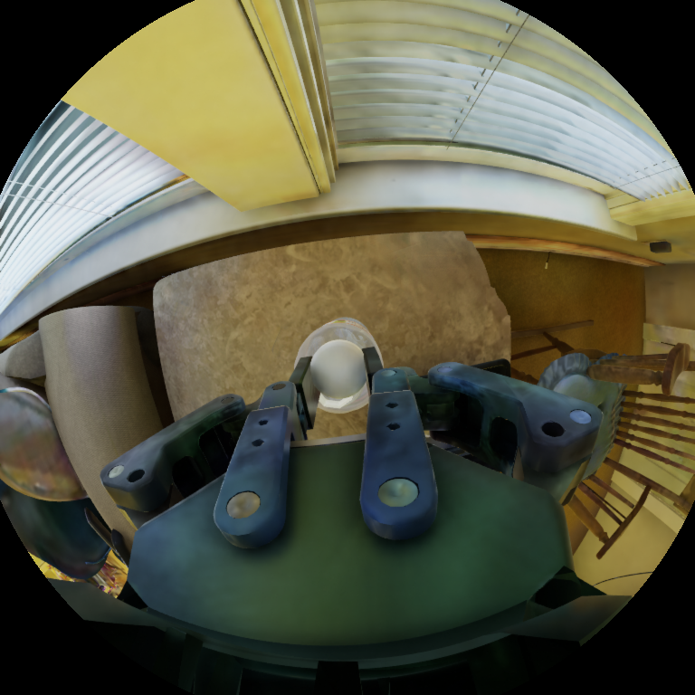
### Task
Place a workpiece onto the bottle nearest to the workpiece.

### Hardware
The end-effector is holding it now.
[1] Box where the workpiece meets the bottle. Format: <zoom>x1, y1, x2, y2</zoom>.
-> <zoom>230, 300, 380, 450</zoom>
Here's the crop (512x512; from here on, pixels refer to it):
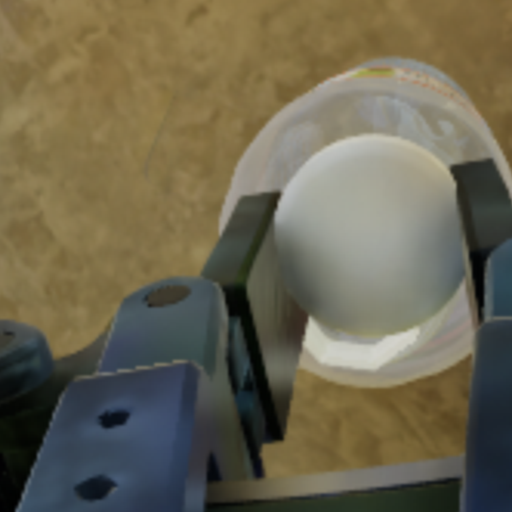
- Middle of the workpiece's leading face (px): (374, 229)
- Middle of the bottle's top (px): (353, 304)
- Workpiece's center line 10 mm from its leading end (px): (371, 242)
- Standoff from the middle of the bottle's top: 6.1 mm
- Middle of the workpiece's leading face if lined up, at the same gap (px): (350, 317)
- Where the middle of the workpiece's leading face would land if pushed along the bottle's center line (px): (376, 220)
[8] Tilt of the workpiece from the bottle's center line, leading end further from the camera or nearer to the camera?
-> Further
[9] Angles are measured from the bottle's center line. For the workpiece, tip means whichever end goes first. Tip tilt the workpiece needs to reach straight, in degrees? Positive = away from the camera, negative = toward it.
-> -4.2°
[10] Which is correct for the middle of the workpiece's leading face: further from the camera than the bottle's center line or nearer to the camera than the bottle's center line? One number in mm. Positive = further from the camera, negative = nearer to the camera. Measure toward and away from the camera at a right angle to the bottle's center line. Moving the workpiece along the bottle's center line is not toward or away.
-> -14.2
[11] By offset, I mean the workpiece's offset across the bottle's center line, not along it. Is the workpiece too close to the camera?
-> Yes.
